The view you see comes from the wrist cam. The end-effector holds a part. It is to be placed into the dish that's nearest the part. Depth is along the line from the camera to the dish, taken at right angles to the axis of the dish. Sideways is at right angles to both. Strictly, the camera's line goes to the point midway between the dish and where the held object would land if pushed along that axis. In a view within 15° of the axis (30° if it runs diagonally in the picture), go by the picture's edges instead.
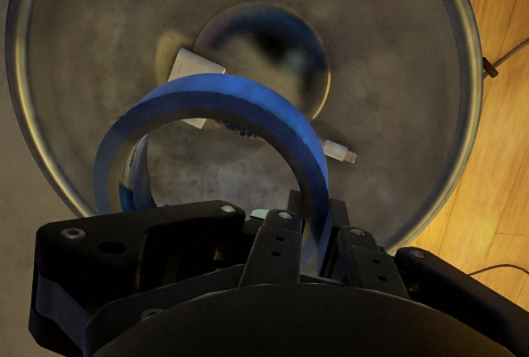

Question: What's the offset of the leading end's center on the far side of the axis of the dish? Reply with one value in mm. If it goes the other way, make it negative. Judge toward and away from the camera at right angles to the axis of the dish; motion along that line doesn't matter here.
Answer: 26.7
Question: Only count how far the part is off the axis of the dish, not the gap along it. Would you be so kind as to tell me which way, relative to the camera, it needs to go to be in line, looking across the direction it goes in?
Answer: Toward the camera
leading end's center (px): (222, 178)
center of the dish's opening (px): (239, 125)
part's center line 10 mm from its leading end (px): (217, 189)
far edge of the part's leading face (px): (191, 253)
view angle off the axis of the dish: 24°
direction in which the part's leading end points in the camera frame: [0.06, -0.48, 0.87]
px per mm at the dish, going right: 2.4
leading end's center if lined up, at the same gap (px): (238, 126)
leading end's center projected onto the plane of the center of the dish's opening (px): (222, 176)
